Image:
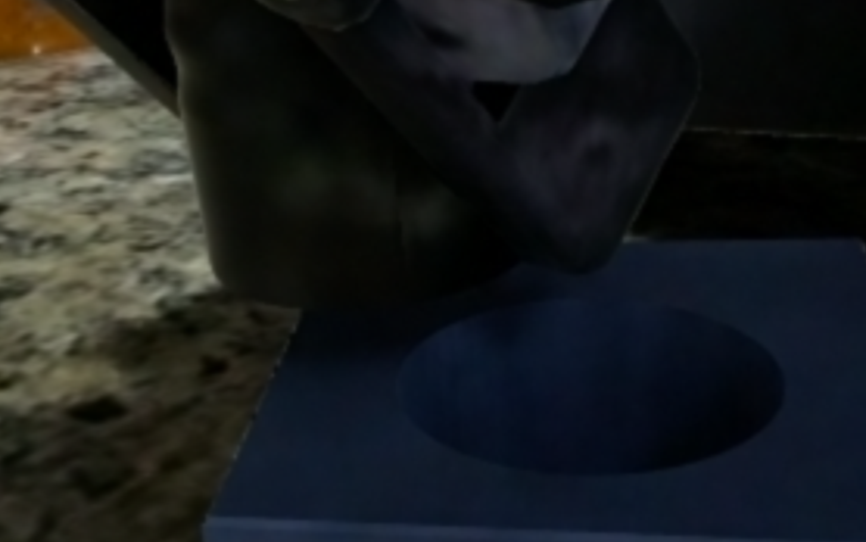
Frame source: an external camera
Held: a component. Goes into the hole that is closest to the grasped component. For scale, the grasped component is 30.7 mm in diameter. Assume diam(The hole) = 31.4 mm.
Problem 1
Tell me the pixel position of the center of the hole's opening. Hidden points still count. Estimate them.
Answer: (583, 376)
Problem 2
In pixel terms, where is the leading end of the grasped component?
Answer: (376, 231)
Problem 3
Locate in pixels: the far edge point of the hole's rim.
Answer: (568, 299)
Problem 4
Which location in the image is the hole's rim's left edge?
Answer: (395, 383)
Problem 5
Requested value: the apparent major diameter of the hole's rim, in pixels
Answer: 390 px
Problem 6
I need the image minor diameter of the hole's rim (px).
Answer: 176 px
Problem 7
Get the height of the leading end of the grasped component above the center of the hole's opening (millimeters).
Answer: 10.0 mm
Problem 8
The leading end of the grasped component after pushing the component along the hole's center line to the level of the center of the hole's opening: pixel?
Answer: (384, 330)
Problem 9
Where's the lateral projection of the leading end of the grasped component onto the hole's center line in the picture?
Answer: (581, 267)
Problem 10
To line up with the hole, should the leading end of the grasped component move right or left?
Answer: Right
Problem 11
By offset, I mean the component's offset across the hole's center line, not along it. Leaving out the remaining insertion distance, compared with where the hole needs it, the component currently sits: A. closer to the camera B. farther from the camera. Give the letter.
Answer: B
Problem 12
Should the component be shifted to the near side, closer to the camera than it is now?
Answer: Yes
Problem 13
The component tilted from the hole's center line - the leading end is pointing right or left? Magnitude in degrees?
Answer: Right, 2.4 degrees
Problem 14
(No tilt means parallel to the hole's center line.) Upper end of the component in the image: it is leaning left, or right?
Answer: left
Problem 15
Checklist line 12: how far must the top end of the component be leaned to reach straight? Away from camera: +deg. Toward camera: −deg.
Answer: 2.6°
